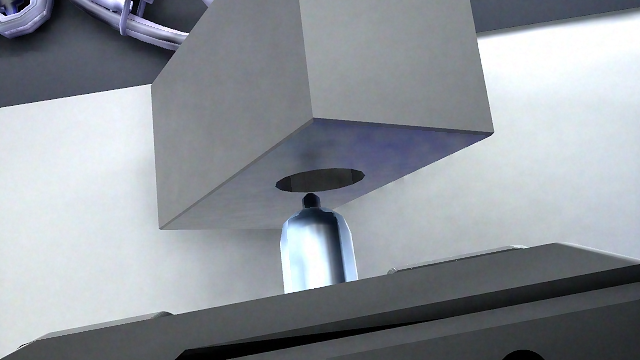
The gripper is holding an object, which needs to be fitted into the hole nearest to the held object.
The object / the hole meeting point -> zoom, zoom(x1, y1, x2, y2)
zoom(210, 120, 410, 320)
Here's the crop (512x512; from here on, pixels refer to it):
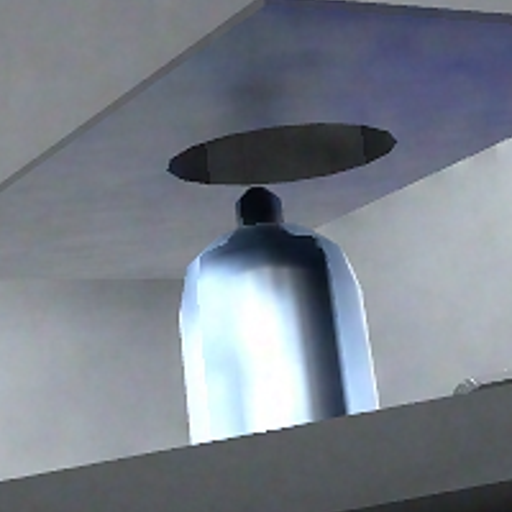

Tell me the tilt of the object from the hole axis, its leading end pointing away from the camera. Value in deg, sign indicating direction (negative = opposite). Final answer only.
+10

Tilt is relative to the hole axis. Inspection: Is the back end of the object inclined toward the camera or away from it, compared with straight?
The back end is inclined 10° toward the camera.

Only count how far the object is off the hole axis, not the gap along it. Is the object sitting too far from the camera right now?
No

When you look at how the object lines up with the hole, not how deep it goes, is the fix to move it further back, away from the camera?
Yes

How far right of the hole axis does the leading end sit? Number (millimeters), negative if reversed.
-3

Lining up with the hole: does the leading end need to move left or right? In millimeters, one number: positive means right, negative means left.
+3
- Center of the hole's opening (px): (282,156)
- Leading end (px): (256,189)
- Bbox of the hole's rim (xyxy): [168, 123, 394, 185]
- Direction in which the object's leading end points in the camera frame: [-0.12, -0.90, 0.42]
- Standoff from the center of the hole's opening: 4 mm
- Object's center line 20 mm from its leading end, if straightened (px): (278,383)
